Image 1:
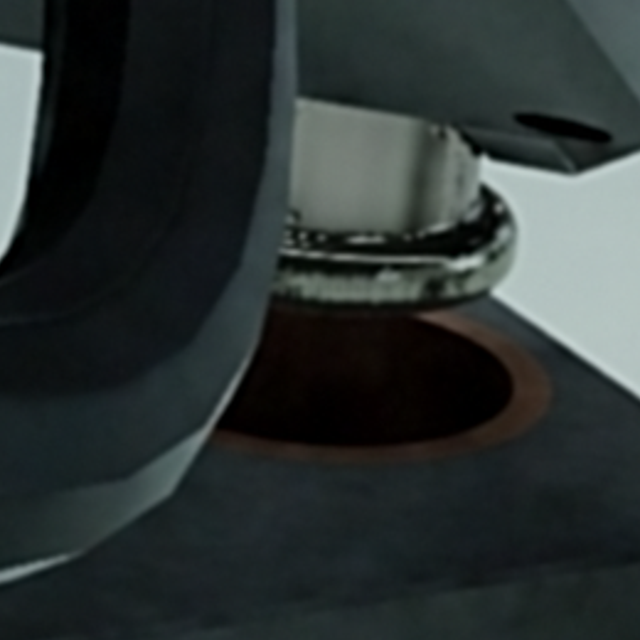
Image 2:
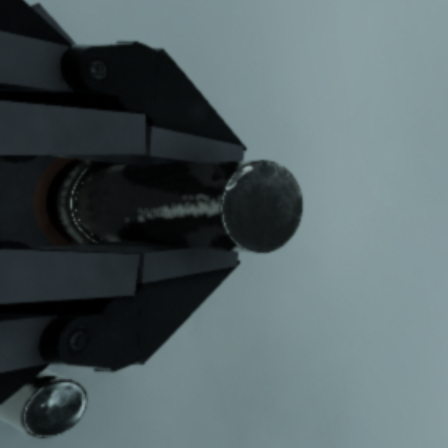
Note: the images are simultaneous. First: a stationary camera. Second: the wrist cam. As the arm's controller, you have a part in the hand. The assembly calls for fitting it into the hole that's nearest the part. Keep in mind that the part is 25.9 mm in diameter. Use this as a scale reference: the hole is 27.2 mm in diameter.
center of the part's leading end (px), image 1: (324, 256)
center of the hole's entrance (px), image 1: (317, 369)
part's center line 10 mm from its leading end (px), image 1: (339, 117)
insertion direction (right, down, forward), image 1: [-0.13, 0.94, 0.31]
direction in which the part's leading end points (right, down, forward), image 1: [-0.13, 0.95, 0.30]
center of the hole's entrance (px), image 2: (105, 200)
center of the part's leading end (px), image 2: (112, 202)
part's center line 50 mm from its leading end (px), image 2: (223, 205)
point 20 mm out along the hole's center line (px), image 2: (141, 201)
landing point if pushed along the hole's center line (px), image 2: (96, 202)
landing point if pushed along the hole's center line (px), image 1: (312, 380)
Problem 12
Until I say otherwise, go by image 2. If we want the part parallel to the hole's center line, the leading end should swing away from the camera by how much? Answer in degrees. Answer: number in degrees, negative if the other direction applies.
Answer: +1
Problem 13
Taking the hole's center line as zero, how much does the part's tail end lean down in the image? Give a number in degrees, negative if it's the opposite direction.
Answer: 0
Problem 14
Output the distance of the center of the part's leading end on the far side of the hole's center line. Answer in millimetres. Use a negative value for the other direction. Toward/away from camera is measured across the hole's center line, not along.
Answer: -2
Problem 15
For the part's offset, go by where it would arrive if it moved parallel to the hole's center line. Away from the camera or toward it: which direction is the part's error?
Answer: Toward the camera.
